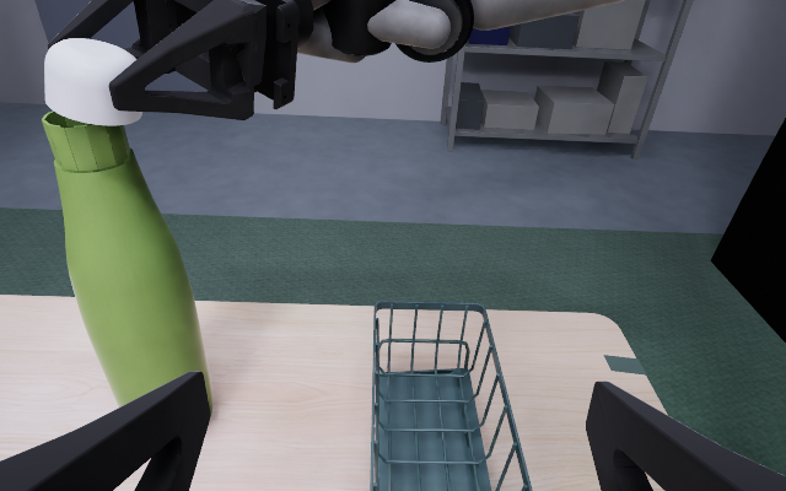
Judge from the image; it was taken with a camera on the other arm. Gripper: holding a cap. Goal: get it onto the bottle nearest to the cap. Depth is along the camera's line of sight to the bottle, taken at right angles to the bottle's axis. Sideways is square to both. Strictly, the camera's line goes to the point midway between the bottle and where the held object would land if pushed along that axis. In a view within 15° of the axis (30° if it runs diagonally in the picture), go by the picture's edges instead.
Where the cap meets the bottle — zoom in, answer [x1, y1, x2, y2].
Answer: [0, 0, 190, 190]
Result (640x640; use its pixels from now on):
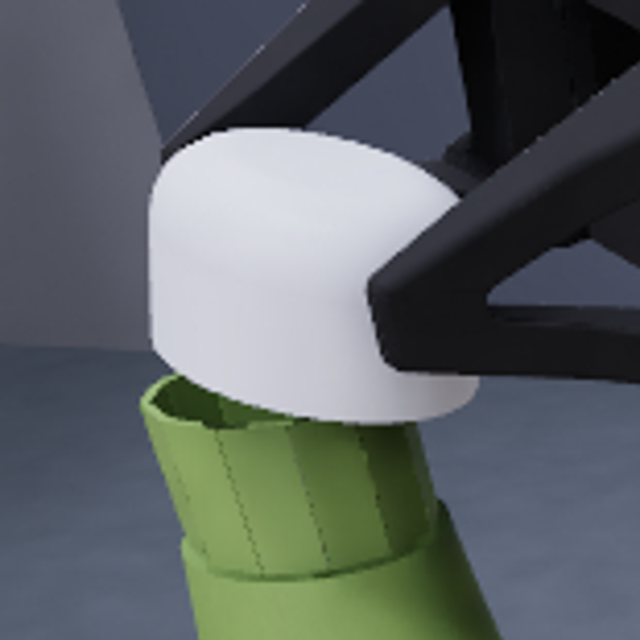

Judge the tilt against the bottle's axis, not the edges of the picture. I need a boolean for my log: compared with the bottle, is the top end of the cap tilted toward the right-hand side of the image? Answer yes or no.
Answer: yes

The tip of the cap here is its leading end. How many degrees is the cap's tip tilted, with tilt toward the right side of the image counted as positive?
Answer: -15.1°

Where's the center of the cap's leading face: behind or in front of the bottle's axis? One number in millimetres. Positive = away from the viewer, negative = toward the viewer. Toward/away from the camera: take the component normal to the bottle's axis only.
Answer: -15.3

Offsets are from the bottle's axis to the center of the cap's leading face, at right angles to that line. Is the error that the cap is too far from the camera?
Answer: No
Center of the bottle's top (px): (274, 386)
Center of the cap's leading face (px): (321, 358)
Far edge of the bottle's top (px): (265, 351)
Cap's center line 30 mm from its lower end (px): (328, 166)
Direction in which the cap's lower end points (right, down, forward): [-0.33, 0.80, 0.50]
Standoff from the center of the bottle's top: 8.4 mm
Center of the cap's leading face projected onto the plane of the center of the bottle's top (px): (336, 410)
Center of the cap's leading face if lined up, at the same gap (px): (259, 335)
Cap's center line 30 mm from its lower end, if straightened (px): (262, 155)
